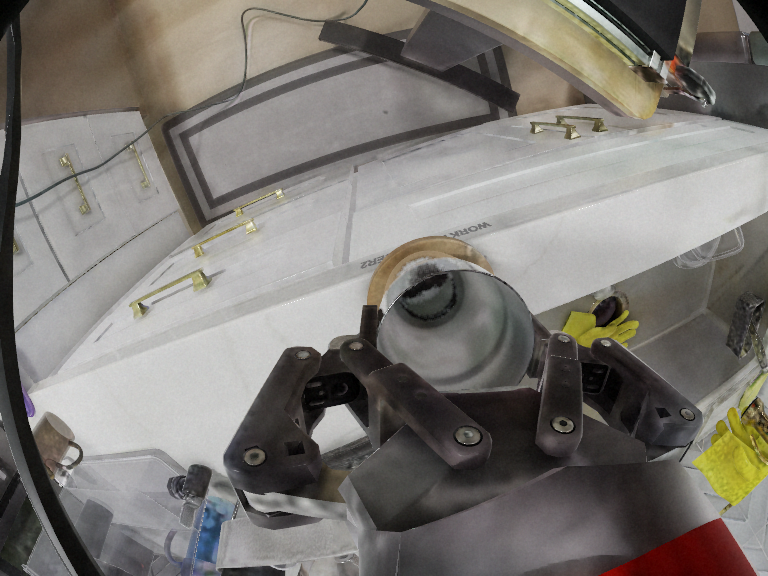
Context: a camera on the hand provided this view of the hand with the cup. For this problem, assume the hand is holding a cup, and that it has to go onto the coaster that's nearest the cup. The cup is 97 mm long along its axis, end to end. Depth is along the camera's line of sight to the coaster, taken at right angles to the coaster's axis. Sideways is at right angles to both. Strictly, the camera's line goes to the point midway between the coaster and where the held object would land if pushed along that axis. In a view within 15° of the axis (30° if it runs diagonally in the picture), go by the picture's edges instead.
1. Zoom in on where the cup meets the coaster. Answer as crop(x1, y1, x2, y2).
crop(220, 70, 610, 460)
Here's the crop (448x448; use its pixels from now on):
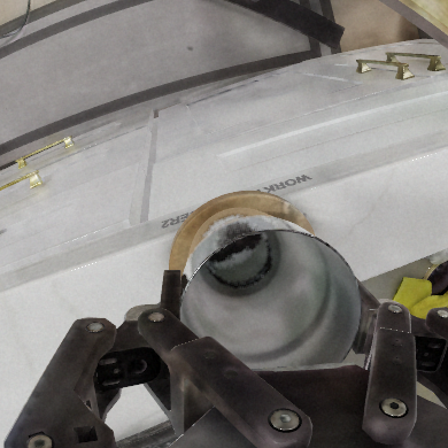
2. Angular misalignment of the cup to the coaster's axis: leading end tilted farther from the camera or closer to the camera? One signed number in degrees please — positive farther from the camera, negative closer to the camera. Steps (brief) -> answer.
If it were straight, the cup would be seen about 30° from end-on
It's seen about 16° from end-on
Its rear end leans 30 - 16 = 14° closer to the camera, so its leading end points farther from the camera
Answer: 14
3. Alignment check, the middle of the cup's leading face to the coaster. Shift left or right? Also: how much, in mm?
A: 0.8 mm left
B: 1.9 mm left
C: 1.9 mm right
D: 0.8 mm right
C
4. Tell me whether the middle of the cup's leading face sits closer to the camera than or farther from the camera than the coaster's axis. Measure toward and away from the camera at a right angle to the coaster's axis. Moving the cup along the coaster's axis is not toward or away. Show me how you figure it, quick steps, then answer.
Leading end at (237, 252), coaster at (246, 268)
Gap along the axis ≈ 8.3 mm
Pushed straight on, it lands at (234, 246)
Its miss has a component of 24.6 px closer to the camera
Scale that way ≈ 1.38 px/mm
Offset = 24.6 / 1.38 = 17.8 mm
Answer: Closer
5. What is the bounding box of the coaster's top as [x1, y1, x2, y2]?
[168, 195, 319, 328]
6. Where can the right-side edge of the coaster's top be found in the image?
(317, 240)
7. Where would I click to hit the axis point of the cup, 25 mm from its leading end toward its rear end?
(243, 264)
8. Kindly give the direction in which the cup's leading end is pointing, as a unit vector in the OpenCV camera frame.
[-0.01, -0.23, 0.97]
